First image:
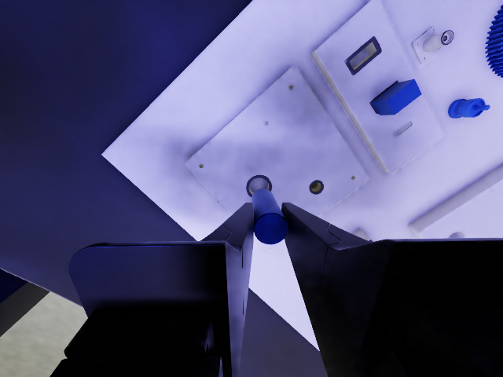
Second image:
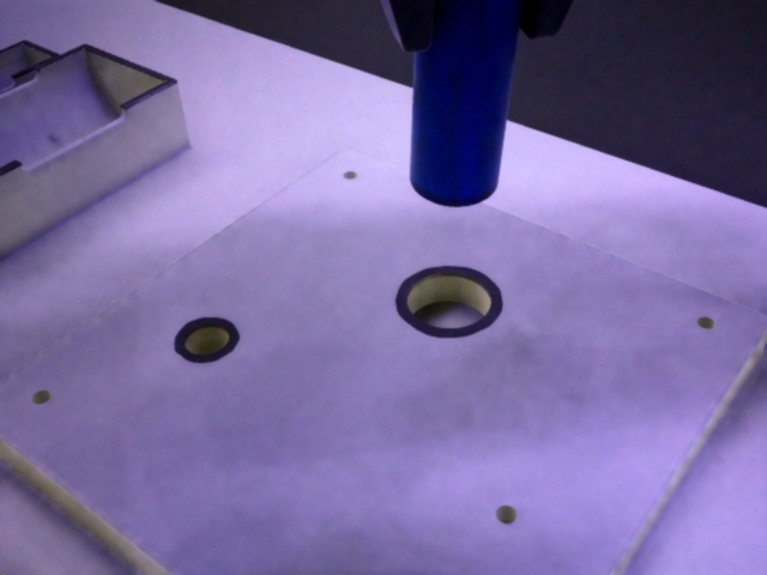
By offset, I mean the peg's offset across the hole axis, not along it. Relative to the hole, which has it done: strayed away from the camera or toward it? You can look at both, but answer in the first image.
toward
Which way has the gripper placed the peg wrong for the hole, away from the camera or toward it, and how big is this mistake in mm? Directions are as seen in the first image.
Toward the camera, 1.6 mm.
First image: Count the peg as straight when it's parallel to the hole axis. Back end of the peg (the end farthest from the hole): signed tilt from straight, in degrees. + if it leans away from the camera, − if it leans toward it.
-6°
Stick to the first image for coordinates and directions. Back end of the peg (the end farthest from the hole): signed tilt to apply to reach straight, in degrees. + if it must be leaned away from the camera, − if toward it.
6°
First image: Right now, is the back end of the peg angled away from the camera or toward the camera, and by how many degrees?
Toward the camera, 6 degrees
